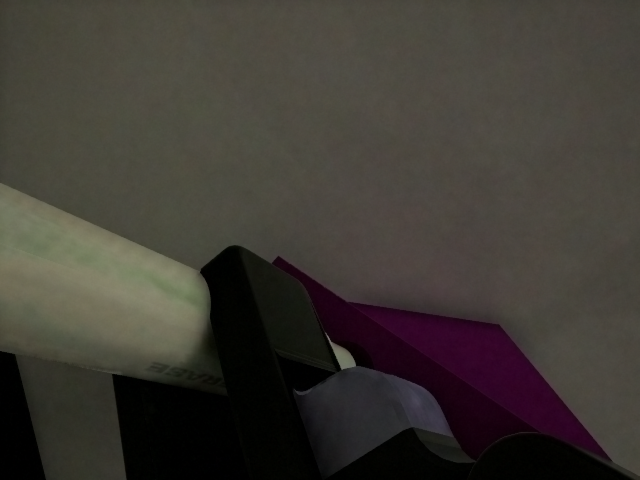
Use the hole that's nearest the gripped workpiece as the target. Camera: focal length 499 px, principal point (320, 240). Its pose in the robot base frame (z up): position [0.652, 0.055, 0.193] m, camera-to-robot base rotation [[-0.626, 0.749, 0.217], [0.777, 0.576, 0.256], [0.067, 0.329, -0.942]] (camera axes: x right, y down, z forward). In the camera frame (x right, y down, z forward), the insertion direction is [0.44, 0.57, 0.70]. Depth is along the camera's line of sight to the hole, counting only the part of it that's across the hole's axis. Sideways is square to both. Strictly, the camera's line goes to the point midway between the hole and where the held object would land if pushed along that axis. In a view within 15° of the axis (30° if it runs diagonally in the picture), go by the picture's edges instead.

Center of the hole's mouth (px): (336, 378)
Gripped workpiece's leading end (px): (333, 374)
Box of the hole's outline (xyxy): [300, 340, 374, 419]
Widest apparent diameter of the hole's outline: 83 px
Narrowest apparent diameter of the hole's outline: 69 px
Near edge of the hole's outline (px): (363, 403)
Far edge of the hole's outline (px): (311, 356)
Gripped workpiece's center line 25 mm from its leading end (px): (267, 353)
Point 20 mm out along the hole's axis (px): (296, 342)
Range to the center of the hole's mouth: 12.2 cm
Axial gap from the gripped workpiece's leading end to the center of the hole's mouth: 2.3 mm
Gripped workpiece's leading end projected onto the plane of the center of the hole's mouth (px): (337, 378)
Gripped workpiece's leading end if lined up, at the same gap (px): (332, 374)
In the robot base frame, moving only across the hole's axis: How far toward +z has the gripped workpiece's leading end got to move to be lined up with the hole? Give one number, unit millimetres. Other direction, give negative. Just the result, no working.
-0.1
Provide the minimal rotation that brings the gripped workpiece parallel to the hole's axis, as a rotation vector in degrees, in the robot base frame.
[6, -7, -9]
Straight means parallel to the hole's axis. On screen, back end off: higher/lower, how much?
Lower, 13°
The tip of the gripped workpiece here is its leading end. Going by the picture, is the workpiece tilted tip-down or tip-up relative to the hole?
tip-up
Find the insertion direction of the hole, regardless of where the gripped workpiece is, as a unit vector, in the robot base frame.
[0.30, 0.84, -0.44]
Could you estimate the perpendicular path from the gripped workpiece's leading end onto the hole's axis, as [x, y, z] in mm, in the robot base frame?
[0.2, -0.2, -0.1]
